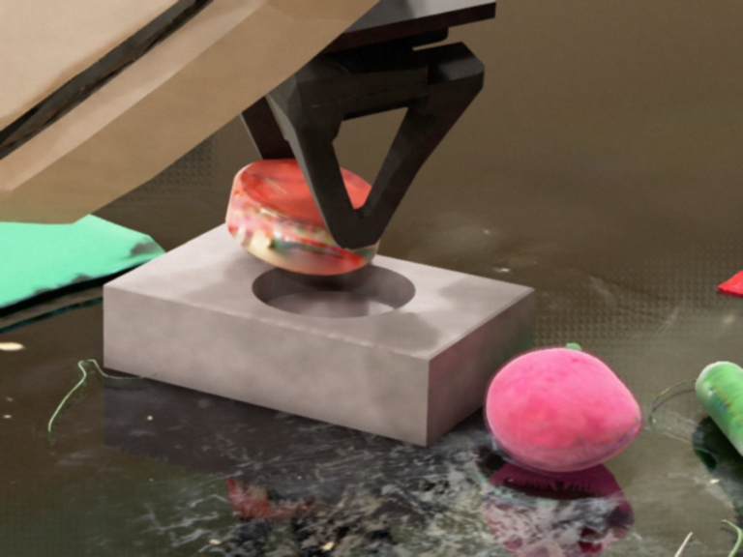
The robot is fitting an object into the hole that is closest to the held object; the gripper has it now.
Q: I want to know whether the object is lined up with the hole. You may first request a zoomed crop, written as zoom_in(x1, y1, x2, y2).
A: zoom_in(130, 70, 540, 480)
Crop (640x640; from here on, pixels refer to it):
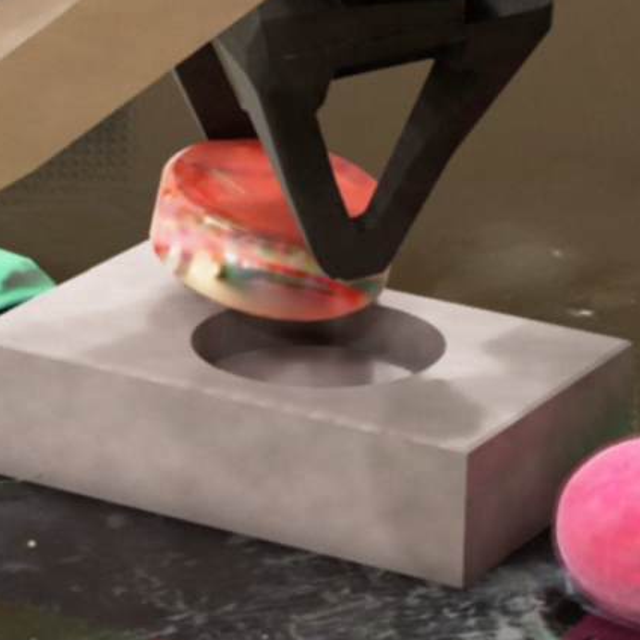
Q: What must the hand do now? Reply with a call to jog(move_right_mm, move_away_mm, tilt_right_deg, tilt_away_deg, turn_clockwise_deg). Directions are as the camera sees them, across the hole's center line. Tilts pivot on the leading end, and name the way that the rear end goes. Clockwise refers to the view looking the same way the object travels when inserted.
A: jog(11.4, -23.6, -10, 10, 0)
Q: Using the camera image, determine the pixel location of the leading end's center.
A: (267, 262)
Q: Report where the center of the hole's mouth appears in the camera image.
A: (318, 341)
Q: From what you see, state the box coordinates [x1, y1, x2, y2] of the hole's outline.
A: [190, 298, 445, 387]
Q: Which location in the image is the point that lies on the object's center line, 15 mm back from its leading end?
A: (280, 202)
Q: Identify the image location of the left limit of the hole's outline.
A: (190, 338)
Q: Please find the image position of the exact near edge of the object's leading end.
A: (261, 320)
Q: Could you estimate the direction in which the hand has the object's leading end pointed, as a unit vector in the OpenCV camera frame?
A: [-0.21, 0.85, 0.48]
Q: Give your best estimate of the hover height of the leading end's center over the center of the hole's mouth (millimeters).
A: 9.3 mm
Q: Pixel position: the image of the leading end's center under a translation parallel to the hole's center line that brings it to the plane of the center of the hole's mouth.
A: (266, 302)
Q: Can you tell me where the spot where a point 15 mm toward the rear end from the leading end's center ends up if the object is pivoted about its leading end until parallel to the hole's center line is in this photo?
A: (268, 197)
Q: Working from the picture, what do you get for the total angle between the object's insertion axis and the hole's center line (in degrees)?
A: 14.1 degrees
